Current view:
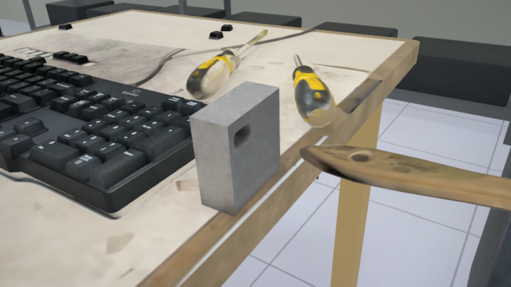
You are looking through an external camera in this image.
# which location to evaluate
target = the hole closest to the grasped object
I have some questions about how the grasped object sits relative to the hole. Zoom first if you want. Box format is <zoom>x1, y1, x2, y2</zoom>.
<zoom>180, 40, 390, 250</zoom>
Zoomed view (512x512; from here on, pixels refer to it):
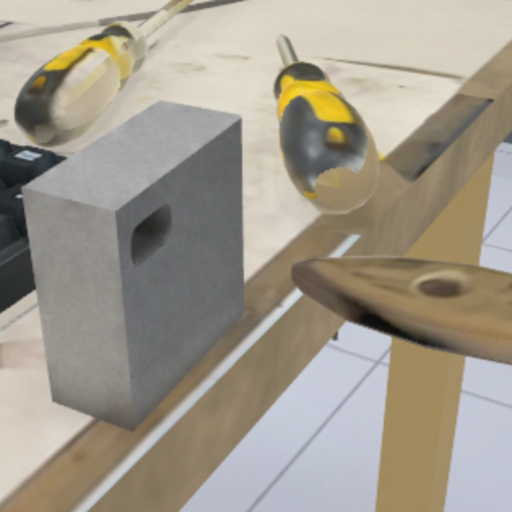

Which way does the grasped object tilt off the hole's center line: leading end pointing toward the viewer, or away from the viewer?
Away

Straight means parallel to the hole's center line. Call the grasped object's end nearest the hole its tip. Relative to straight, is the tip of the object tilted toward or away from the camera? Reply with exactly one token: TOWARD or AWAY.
AWAY

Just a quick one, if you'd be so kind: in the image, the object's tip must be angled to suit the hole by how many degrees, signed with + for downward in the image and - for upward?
-3°

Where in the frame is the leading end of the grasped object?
(294, 272)

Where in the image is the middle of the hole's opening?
(151, 234)

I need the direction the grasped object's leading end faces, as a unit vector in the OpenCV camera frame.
[-0.76, -0.14, 0.63]

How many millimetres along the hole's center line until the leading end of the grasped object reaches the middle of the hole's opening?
35 mm

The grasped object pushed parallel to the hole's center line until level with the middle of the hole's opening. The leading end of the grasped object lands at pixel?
(152, 235)

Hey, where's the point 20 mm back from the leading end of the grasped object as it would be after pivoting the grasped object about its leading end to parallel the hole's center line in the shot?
(387, 297)
